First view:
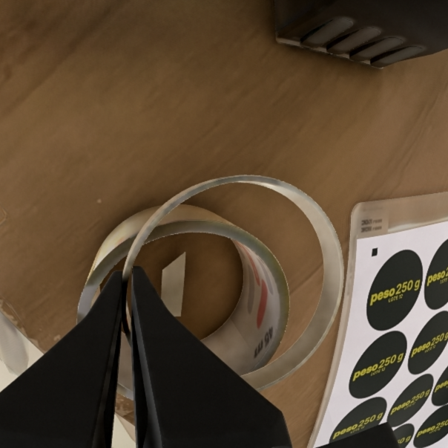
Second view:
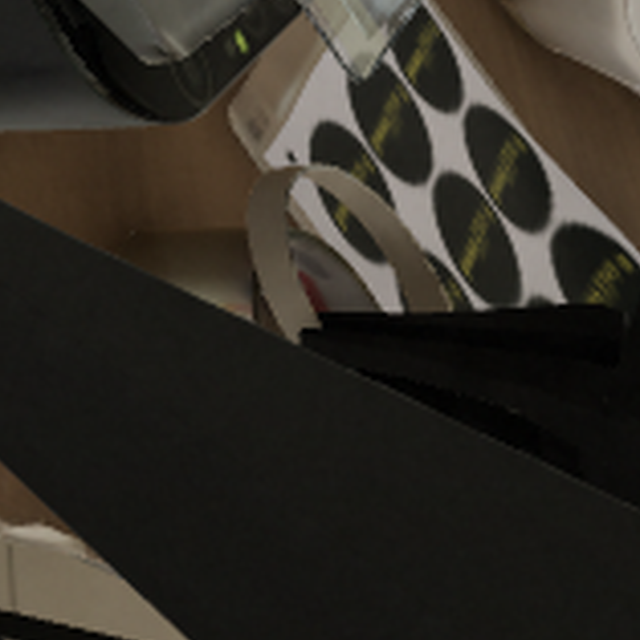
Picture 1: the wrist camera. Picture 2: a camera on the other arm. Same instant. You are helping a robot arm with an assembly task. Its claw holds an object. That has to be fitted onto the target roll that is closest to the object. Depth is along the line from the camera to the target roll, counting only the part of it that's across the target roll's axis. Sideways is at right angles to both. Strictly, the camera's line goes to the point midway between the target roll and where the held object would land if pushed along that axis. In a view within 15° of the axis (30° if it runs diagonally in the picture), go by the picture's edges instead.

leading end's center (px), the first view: [233, 288]
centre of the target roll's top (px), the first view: [188, 327]
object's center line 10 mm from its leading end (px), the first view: [242, 296]
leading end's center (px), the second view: [335, 289]
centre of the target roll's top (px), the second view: [337, 360]
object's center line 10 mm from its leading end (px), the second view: [366, 288]
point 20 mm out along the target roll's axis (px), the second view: [404, 365]
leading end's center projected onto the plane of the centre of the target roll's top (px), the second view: [319, 288]
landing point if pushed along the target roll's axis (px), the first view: [230, 284]
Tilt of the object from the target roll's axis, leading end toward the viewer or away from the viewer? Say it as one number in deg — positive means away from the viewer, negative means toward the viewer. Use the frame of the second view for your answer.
+3
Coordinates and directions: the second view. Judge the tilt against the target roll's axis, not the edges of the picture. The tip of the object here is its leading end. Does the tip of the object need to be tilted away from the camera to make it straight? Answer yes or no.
no
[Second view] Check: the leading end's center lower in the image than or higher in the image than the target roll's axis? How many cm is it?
higher, 2.38 cm
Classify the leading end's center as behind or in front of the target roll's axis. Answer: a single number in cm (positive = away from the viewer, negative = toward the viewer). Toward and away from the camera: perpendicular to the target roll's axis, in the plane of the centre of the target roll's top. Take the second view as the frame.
+0.36
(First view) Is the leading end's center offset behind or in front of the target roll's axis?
in front
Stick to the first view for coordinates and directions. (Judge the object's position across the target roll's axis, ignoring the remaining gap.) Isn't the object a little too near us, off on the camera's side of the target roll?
Yes
